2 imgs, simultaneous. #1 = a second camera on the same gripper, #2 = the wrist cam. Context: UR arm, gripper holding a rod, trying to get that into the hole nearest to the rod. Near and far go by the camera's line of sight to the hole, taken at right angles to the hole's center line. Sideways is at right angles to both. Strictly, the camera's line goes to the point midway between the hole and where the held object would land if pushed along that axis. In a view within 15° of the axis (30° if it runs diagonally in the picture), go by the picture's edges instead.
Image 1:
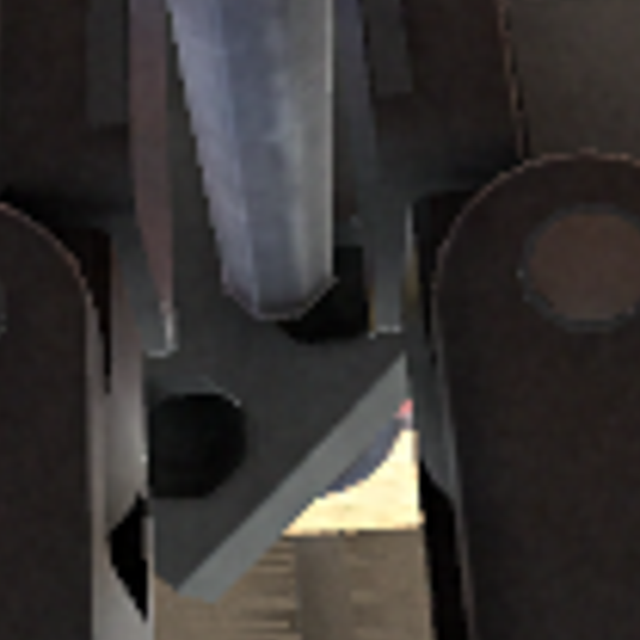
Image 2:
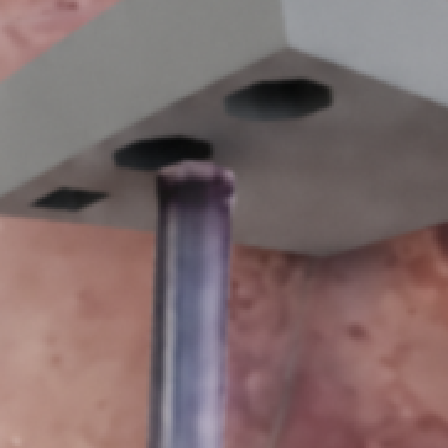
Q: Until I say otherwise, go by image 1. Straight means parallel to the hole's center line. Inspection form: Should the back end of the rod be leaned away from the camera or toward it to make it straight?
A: The back end should be leaned 4° away from the camera.

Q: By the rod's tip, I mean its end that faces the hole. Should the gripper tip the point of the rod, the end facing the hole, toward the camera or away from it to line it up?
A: Toward the camera

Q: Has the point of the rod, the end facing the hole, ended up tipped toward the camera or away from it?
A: Away from it

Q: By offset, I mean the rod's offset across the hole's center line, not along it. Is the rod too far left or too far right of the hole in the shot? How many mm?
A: Left, 4.0 mm

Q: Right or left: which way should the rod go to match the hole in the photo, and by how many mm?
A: Right, 4.0 mm

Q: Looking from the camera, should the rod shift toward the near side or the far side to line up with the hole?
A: Near side

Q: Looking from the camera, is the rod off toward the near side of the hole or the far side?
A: Far side

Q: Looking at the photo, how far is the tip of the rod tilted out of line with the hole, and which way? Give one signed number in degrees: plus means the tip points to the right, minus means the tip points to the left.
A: -7°

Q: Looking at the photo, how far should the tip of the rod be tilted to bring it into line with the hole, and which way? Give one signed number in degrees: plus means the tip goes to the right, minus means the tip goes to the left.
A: 7°
